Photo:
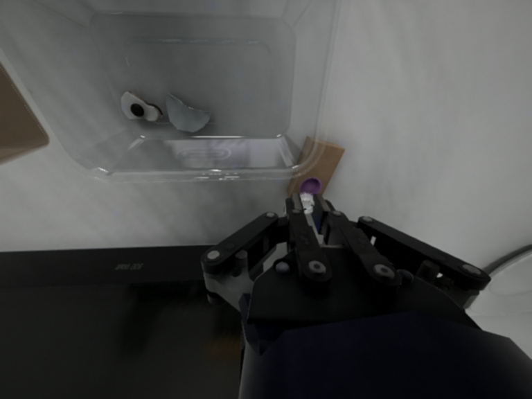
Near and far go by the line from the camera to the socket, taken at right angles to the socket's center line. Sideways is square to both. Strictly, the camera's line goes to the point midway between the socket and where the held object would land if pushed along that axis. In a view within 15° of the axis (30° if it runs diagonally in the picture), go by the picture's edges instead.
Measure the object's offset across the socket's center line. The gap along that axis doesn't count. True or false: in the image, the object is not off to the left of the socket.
False
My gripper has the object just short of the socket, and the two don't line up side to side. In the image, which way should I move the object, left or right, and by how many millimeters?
Right, 9.9 mm
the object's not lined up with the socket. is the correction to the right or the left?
to the right
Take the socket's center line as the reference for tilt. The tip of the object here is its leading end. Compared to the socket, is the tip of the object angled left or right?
Right.
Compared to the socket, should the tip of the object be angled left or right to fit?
Left.
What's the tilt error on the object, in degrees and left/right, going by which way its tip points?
12° right
